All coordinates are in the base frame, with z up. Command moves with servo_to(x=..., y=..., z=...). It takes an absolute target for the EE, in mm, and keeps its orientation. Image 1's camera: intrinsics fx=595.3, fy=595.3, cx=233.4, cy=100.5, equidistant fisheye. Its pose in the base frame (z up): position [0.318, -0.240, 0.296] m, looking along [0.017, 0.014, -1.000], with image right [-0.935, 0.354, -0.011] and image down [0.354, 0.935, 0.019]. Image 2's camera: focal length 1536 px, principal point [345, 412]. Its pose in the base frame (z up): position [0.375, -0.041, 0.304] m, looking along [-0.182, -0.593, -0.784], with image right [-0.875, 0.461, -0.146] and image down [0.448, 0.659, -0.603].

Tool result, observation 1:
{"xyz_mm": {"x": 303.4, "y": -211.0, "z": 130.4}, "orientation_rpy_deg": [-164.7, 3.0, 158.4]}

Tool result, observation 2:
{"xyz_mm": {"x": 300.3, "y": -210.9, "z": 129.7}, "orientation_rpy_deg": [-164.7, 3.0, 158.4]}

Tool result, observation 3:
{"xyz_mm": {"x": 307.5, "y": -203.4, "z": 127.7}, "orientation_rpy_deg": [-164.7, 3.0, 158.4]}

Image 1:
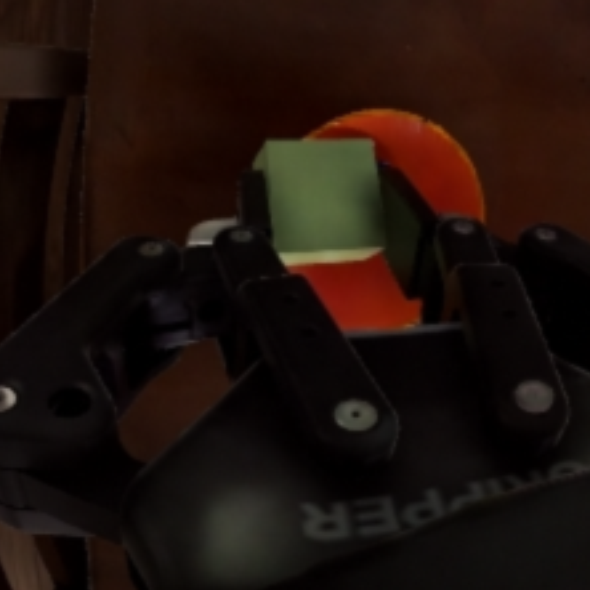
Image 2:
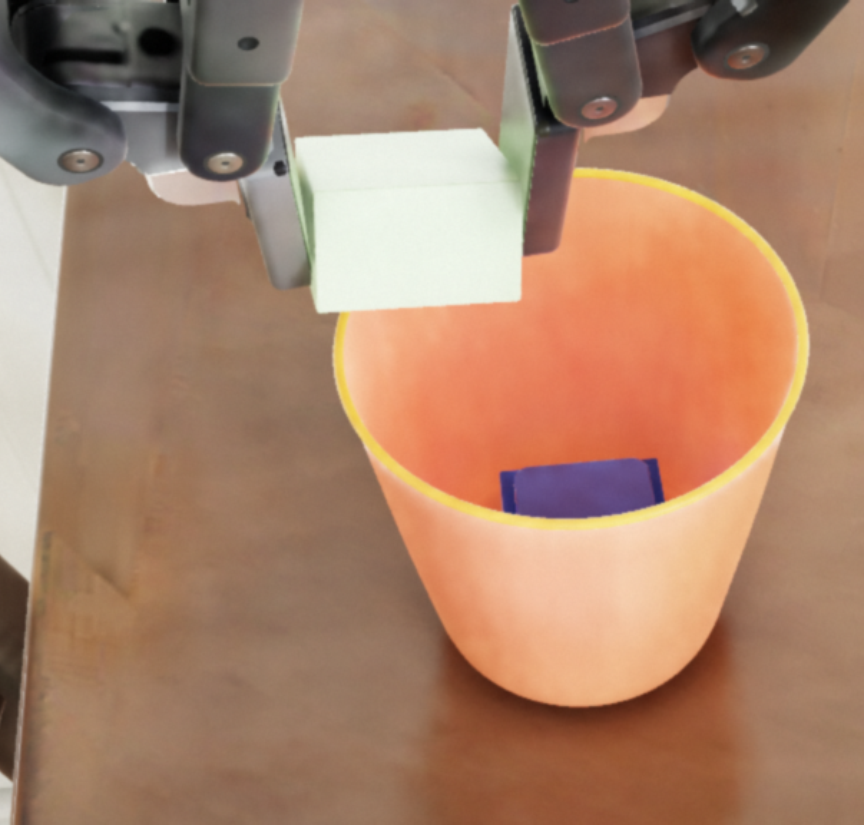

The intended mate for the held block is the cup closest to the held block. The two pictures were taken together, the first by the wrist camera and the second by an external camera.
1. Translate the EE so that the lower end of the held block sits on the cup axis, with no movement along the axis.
servo_to(x=287.8, y=-187.3, z=127.7)

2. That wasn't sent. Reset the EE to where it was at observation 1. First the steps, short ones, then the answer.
Now at {"x": 307.5, "y": -203.4, "z": 127.7}
Move by {"x": -4.1, "y": -7.6, "z": 2.7}
x: 307.5 - 4.1 = 303.4
y: -203.4 - 7.6 = -211.0
z: 127.7 + 2.7 = 130.4
Answer: servo_to(x=303.4, y=-211.0, z=130.4)

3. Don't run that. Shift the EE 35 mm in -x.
servo_to(x=272.5, y=-203.4, z=127.7)
